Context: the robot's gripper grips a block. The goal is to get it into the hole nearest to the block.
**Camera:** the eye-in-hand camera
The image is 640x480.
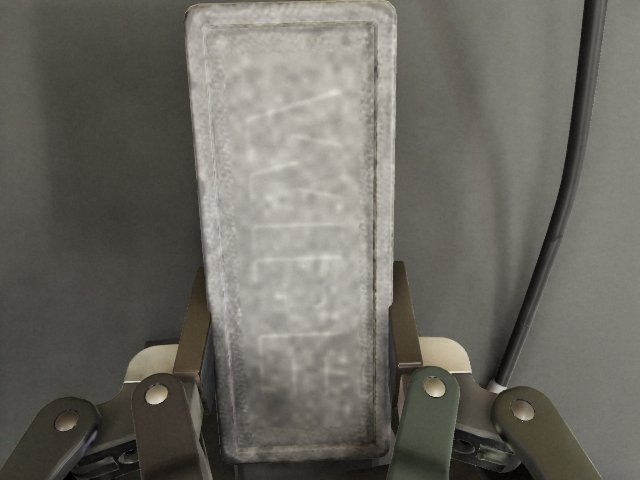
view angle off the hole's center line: 51°
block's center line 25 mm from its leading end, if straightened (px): (304, 364)
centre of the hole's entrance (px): (314, 438)
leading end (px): (306, 431)
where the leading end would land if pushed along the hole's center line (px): (306, 435)
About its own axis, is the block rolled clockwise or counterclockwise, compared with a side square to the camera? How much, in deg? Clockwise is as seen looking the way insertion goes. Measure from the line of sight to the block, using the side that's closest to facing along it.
2° clockwise
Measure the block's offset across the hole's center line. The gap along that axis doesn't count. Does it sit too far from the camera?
Yes.
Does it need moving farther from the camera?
No.
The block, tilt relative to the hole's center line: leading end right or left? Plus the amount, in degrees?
1° right
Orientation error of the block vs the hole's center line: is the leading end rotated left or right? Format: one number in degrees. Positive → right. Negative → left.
1
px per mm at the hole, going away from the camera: 2.1
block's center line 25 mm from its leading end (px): (303, 362)
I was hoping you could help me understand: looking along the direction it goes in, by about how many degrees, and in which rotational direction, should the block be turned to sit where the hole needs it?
11° counterclockwise
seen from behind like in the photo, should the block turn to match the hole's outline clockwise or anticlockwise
anticlockwise
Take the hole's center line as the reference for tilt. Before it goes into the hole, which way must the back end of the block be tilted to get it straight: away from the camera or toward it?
The back end must be tilted 3° toward the camera.
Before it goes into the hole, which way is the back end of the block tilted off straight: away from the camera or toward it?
The back end is tilted 3° away from the camera.
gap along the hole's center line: 1.4 mm
